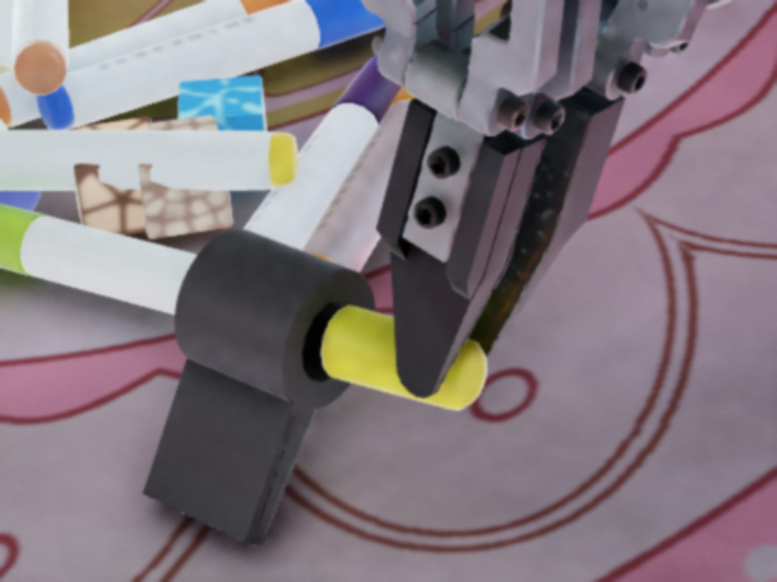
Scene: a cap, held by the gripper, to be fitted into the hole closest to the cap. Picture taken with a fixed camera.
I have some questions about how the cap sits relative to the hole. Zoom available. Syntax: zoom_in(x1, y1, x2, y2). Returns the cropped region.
zoom_in(240, 220, 510, 490)
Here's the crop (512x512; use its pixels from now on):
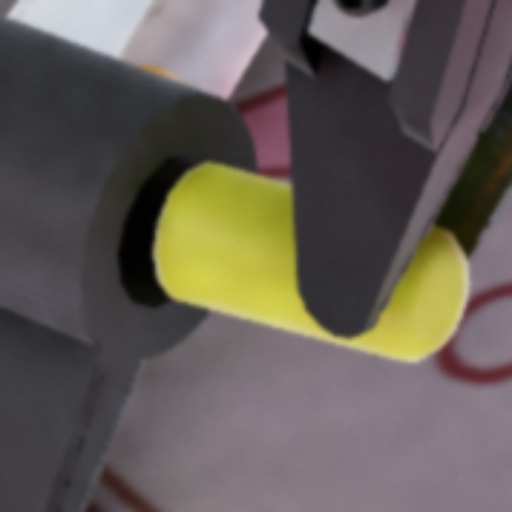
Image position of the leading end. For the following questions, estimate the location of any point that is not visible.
(196, 231)
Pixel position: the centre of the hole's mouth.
(171, 229)
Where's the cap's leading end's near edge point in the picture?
(158, 216)
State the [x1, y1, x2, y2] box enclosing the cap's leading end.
[153, 161, 239, 301]
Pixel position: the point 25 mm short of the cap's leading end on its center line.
(404, 289)
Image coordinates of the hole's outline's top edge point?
(202, 152)
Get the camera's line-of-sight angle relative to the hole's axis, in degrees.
56.0 degrees
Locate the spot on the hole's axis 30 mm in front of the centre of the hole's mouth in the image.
(408, 325)
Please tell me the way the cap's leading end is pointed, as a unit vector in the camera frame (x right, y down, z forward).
[-0.81, -0.21, 0.55]
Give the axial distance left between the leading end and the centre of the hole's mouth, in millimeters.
5.9 mm
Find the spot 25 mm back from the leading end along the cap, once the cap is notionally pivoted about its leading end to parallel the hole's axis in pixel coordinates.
(397, 312)
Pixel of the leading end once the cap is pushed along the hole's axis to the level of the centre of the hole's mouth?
(151, 213)
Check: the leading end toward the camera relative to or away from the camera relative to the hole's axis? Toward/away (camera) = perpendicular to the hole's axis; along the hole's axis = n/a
Toward
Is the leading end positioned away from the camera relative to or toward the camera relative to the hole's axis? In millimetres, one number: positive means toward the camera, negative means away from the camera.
+4.4
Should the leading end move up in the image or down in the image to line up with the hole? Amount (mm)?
Down, 0.7 mm
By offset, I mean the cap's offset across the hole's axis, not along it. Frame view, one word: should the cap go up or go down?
down
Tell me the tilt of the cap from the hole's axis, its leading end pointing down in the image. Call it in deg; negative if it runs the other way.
+5.3
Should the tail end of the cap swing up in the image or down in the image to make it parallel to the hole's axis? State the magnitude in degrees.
Down, 5.3 degrees
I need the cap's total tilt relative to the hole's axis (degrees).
5.3 degrees
